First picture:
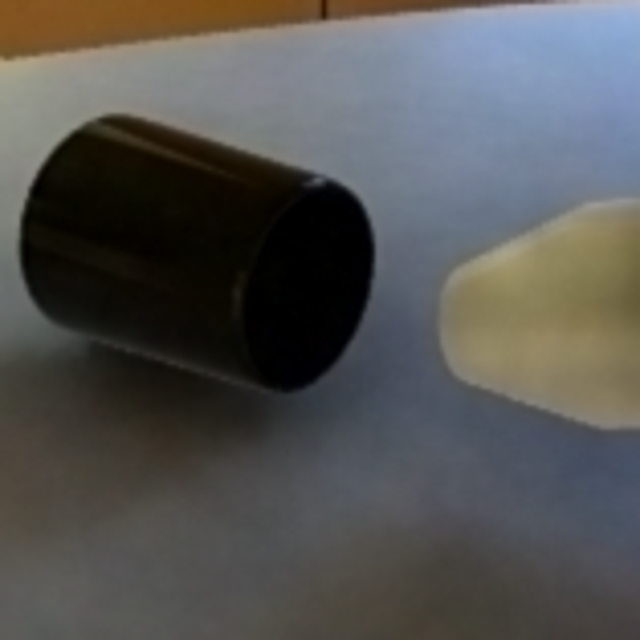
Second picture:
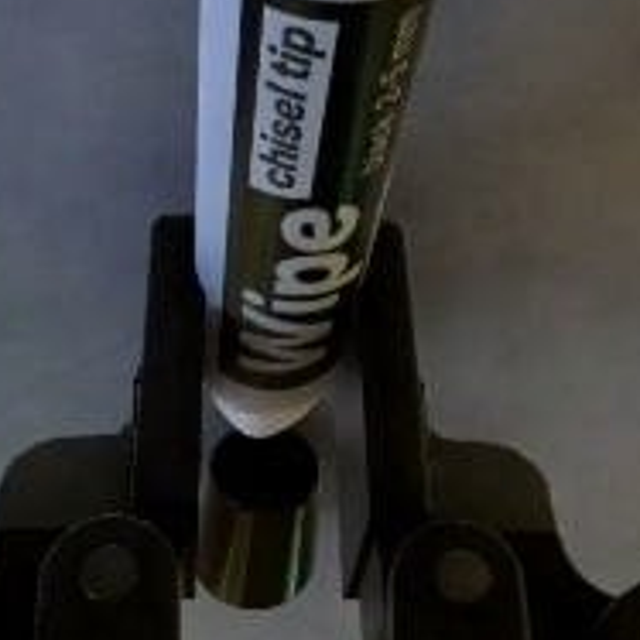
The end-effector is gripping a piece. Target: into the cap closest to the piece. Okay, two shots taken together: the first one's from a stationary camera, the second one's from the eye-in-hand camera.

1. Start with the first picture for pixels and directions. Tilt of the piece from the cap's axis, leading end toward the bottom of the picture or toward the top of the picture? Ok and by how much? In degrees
down, 16 degrees
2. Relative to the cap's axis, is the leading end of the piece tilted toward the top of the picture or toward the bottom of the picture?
down
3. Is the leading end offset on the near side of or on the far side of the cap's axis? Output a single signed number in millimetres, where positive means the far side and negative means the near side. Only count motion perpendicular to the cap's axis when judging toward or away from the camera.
+2
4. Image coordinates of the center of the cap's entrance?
(311, 289)
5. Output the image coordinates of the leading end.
(469, 323)
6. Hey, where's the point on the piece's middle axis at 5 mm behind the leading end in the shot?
(533, 319)
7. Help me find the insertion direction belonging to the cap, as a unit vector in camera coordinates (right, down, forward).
[-0.70, -0.14, 0.70]
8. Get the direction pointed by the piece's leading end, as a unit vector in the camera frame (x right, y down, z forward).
[-0.70, 0.16, 0.69]
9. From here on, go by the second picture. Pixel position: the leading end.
(259, 410)
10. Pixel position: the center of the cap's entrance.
(265, 465)
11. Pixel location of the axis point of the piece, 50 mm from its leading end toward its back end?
(288, 209)
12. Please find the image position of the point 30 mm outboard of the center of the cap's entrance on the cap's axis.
(285, 319)
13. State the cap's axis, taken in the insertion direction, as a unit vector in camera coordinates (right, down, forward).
[-0.13, 0.77, 0.63]
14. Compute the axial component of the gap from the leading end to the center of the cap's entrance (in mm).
12 mm
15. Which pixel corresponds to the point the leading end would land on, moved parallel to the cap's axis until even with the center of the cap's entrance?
(252, 466)
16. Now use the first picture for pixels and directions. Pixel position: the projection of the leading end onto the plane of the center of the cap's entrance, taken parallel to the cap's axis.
(327, 282)
